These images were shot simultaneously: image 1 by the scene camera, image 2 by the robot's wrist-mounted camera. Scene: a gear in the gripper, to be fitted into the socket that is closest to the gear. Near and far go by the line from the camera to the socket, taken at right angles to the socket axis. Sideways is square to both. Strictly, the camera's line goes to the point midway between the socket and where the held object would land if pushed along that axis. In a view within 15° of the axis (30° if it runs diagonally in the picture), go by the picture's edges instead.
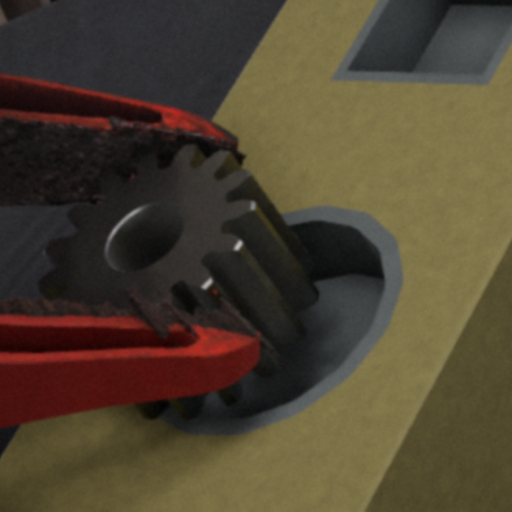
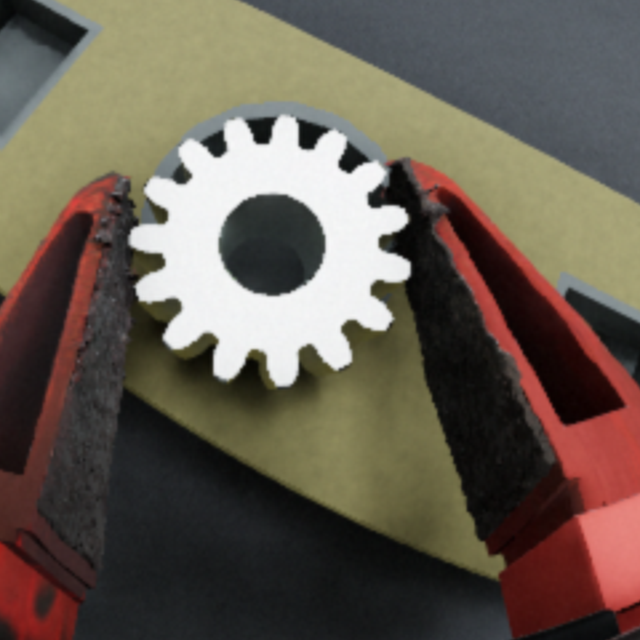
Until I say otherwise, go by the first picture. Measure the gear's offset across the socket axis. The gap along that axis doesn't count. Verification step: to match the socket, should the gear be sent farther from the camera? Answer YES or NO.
NO
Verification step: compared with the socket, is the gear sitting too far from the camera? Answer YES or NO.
YES
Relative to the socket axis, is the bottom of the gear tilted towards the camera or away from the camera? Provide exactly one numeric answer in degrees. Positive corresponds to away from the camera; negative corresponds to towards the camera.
1.4
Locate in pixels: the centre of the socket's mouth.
(269, 317)
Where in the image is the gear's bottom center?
(213, 326)
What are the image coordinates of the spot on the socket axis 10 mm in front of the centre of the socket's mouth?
(243, 281)
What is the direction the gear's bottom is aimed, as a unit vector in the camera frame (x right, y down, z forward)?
[0.42, 0.65, 0.63]
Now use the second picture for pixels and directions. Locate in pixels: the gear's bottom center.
(264, 275)
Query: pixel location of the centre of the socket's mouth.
(276, 221)
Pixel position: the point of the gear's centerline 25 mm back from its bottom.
(272, 243)
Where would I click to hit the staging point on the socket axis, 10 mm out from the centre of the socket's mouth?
(278, 206)
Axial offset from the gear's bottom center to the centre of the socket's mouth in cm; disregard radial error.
0.08 cm
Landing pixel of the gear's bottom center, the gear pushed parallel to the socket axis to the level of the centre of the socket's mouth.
(263, 276)
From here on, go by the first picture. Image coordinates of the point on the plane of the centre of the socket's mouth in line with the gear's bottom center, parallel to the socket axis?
(215, 329)
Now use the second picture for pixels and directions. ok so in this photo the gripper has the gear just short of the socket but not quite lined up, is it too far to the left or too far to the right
too far to the left
